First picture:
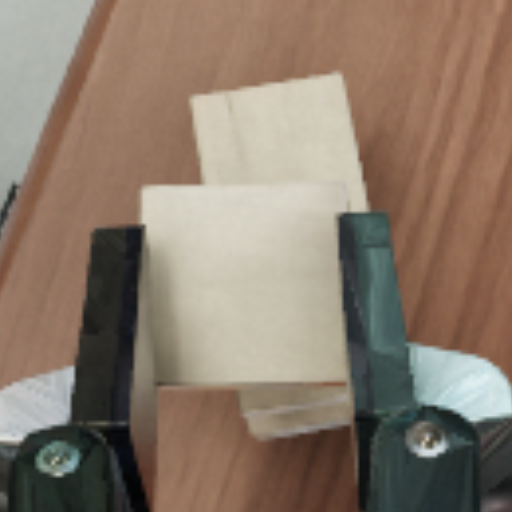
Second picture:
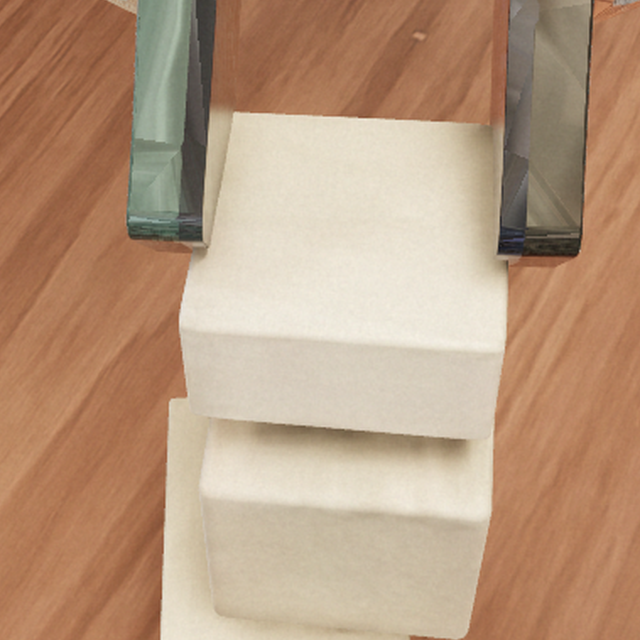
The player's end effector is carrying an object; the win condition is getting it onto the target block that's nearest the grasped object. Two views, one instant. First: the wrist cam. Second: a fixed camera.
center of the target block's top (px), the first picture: [247, 277]
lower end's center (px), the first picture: [251, 295]
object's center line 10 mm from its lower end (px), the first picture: [247, 286]
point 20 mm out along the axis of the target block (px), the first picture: [240, 255]
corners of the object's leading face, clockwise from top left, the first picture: [152, 204], [345, 198], [354, 386], [153, 391]
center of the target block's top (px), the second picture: [353, 380]
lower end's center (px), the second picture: [349, 317]
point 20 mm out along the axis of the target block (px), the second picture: [355, 256]
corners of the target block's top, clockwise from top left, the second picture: [232, 262], [498, 277], [493, 517], [195, 492]
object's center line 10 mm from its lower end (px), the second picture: [350, 252]
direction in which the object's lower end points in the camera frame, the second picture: [0.09, 0.61, 0.79]
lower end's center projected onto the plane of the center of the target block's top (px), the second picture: [349, 351]
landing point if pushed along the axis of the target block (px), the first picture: [252, 300]
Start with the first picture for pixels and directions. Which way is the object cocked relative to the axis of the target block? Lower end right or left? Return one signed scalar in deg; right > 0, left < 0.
0
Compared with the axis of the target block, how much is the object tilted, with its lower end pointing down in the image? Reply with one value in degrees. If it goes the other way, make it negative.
-1
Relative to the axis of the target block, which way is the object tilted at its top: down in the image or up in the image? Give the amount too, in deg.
down, 1 deg
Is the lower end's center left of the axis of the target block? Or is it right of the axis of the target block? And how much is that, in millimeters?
right, 0.9 mm
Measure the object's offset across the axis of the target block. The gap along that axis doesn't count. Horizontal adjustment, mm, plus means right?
-0.9 mm
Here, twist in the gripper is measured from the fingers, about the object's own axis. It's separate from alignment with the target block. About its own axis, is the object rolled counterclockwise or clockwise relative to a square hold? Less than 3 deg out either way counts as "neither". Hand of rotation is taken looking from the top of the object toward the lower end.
neither
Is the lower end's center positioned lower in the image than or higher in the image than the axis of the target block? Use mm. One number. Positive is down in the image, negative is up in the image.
3.8
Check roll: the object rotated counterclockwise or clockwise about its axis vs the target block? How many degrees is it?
clockwise, 1 deg
